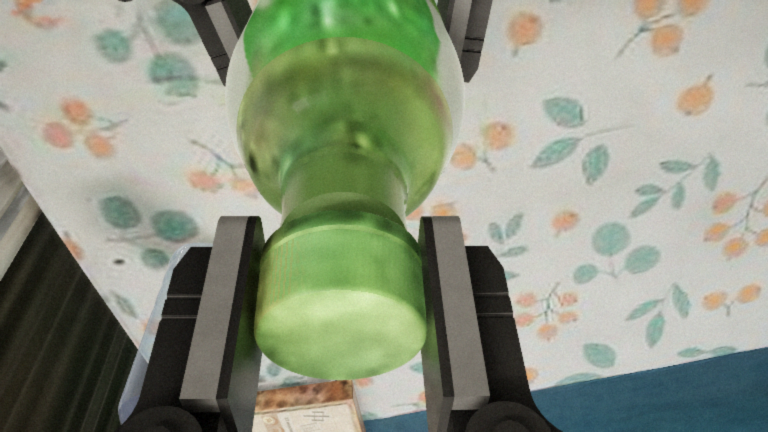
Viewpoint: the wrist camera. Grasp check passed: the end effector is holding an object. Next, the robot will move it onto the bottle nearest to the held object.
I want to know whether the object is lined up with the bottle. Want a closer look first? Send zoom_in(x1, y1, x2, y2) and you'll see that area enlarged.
zoom_in(230, 100, 450, 320)
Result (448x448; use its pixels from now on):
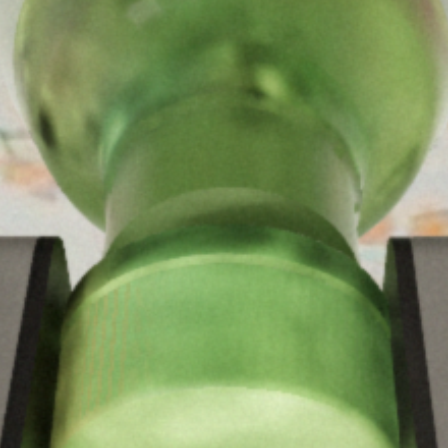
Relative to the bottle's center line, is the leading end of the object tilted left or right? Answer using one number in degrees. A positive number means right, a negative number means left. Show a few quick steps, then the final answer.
Leading end at (228, 333)
10 mm back along its center line: (227, 423)
If it were straight, that would be at (226, 409)
The difference has a component of 1.5 px right
At about 11.51 px/mm, that's 1.5 / 11.51 = 0.1 mm
Its back end leans asin(0.1 / 10) = 1° that way, so its leading end points left
Final answer: -1
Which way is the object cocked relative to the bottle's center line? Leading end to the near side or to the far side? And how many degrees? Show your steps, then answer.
If it were straight, the object would be seen about 42° from end-on
It's seen about 52° from end-on
Its back end leans 52 - 42 = 10° to the far side, so its leading end points to the near side
Final answer: near side, 10°
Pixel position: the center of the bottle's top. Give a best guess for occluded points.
(231, 295)
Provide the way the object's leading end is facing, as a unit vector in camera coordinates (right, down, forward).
[-0.03, -0.74, 0.67]
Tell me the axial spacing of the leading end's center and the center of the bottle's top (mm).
5.1 mm
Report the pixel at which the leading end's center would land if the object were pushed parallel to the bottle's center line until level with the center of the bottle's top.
(229, 297)
